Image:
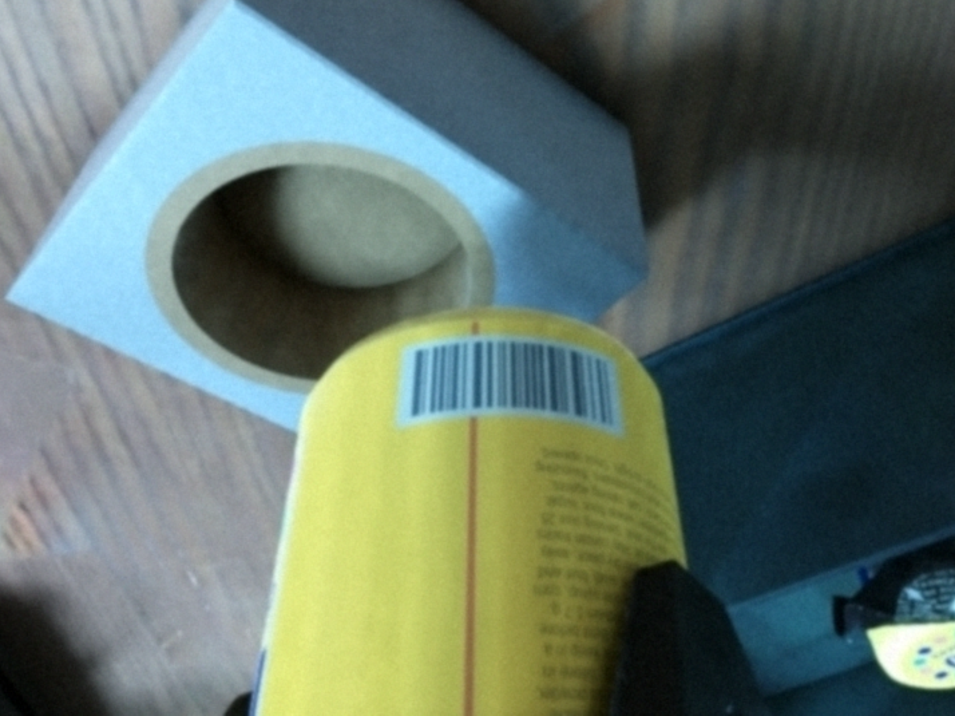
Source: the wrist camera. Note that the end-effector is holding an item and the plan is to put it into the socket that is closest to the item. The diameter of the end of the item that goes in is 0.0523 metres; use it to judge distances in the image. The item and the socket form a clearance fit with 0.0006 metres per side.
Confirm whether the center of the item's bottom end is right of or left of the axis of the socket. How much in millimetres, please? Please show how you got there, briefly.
Leading end at (485, 399), socket at (324, 282)
Gap along the axis ≈ 37.8 mm
Pushed straight in, it lands at (492, 234)
Its miss has a component of 159.1 px right
Scale that way ≈ 5.7 px/mm
Offset = 159.1 / 5.7 = 27.9 mm
Final answer: Right, 27.9 mm
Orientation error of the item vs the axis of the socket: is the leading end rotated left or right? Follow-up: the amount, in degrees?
Left, 3 deg
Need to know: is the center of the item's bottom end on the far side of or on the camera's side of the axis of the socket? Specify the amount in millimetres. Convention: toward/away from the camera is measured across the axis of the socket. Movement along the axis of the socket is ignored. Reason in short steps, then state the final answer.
Leading end at (485, 399), socket at (324, 282)
Gap along the axis ≈ 37.8 mm
Pushed straight in, it lands at (492, 234)
Its miss has a component of 69.0 px towards the camera
Scale that way ≈ 4.2 px/mm
Offset = 69.0 / 4.2 = 16.4 mm
Final answer: Camera's side, 16.4 mm
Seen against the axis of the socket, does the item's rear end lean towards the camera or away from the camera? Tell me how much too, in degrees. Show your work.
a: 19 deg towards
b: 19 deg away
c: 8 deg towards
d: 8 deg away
If it were straight, the item would be seen about 49° from end-on
It's seen about 57° from end-on
Its rear end leans 57 - 49 = 8° away from the camera, so its leading end points towards the camera
Final answer: d
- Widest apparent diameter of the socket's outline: 300 px
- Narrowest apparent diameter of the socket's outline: 216 px
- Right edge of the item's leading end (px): (642, 408)
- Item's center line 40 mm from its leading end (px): (483, 688)
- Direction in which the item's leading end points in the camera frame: [-0.08, -0.72, 0.69]
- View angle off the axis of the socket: 44 deg
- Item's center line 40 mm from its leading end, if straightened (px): (473, 668)
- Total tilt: 8 deg
